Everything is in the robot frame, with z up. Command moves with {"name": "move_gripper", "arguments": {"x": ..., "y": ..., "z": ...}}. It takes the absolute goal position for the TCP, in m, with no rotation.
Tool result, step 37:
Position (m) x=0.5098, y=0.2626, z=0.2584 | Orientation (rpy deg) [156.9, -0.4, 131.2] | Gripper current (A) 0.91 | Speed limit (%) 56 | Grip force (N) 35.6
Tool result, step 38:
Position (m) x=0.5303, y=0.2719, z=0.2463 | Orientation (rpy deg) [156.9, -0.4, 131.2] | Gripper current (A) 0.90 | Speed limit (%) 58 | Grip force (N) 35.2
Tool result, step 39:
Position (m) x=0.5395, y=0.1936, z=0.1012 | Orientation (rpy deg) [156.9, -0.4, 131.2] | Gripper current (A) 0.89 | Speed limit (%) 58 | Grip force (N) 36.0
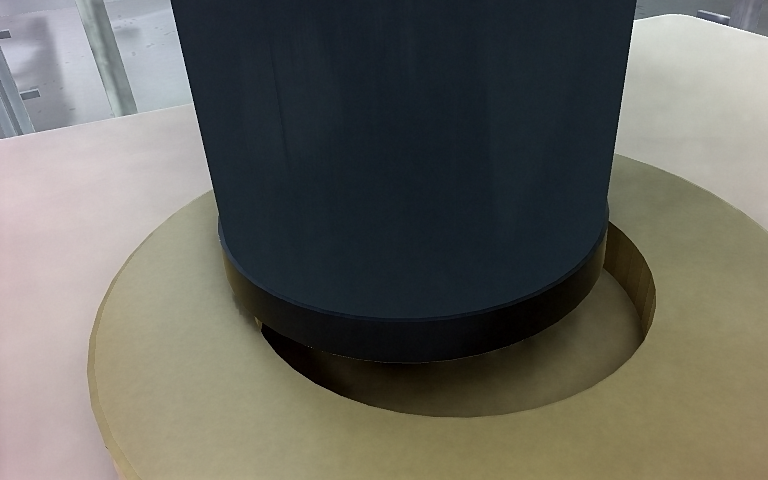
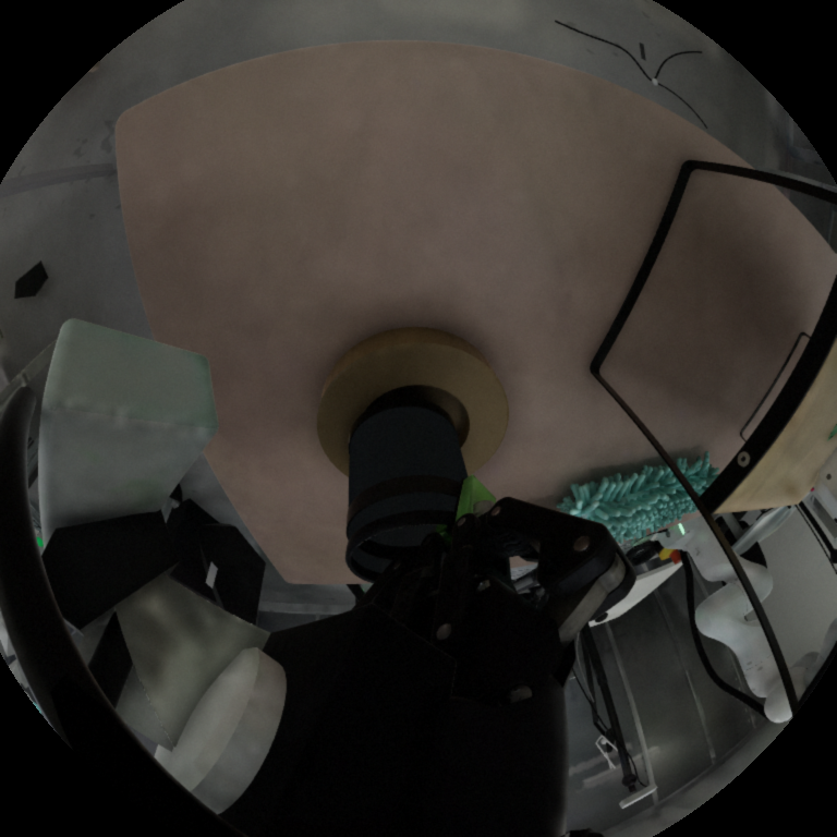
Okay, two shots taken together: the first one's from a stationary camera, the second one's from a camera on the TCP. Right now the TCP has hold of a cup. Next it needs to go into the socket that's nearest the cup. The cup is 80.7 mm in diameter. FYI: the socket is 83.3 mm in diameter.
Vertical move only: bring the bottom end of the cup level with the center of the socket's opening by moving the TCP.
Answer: {"name": "move_gripper", "arguments": {"x": 0.5395, "y": 0.1936, "z": 0.0970}}
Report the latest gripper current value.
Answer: 0.89 A
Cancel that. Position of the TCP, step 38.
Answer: x=0.5303, y=0.2719, z=0.2463
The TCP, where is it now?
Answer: x=0.5395, y=0.1936, z=0.1012
